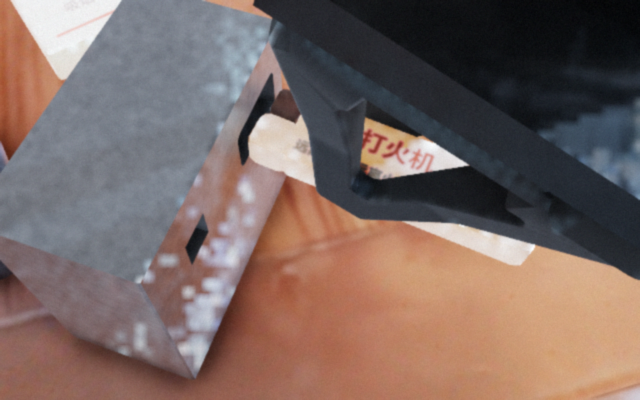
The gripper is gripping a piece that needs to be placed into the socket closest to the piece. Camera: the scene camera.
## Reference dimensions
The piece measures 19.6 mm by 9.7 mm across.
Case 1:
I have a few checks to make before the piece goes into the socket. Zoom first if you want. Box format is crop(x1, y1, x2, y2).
crop(180, 0, 420, 240)
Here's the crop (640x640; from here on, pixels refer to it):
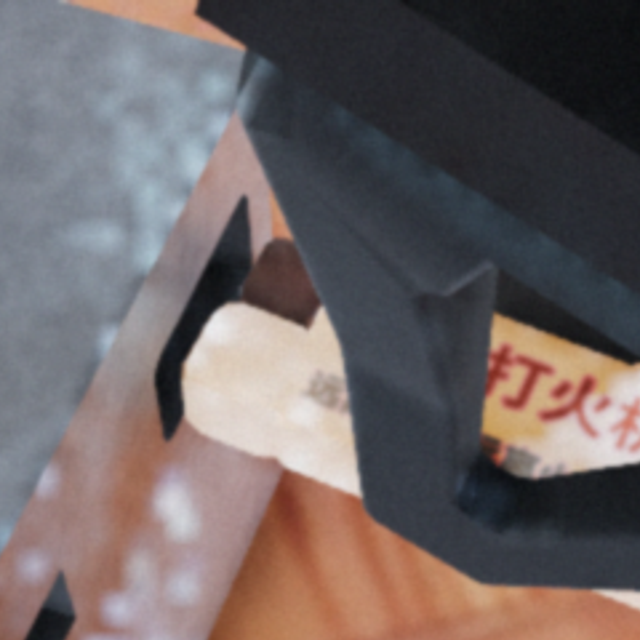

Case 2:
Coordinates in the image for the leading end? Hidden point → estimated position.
(218, 324)

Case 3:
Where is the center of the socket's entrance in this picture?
(206, 318)

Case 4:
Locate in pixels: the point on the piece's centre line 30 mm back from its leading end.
(510, 438)

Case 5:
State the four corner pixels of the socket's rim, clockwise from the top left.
(246, 185), (253, 272), (166, 451), (152, 371)

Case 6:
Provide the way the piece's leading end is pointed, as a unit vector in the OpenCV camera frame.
[-0.92, -0.37, 0.14]

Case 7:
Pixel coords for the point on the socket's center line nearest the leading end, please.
(234, 326)

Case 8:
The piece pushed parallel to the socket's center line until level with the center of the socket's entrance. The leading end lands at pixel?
(189, 315)

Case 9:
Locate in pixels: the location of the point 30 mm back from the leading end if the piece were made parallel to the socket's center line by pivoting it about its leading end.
(518, 413)

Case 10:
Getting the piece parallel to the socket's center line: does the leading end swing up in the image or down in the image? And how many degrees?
down, 5 degrees

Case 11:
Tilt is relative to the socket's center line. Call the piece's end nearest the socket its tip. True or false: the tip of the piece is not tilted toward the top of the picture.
False

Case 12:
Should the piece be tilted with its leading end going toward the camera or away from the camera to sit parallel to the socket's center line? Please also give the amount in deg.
away, 1 degree

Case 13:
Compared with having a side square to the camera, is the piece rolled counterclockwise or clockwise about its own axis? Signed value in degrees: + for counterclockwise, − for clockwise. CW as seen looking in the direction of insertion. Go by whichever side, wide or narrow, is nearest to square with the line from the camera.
-31

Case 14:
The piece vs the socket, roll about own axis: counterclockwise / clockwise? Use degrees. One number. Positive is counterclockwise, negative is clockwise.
1

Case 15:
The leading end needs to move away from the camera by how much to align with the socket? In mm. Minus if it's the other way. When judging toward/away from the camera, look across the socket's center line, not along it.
5.7

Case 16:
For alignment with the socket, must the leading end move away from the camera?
yes
